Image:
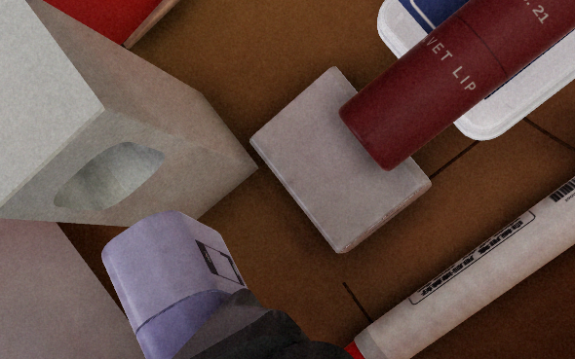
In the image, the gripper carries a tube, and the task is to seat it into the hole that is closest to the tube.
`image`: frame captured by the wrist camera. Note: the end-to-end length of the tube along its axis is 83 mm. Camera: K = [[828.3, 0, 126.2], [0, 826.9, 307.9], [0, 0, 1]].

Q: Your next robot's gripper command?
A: Tilt the tube's back end 9.8° to the right and 10.2° further from the camera, pivoting on its leading end. Then push it straight in.
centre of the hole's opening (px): (112, 178)
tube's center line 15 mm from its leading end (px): (188, 299)
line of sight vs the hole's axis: 71.9°
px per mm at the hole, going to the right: 4.3
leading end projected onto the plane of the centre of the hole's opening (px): (113, 177)
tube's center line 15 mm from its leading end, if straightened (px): (200, 296)
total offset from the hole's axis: 0.4 mm
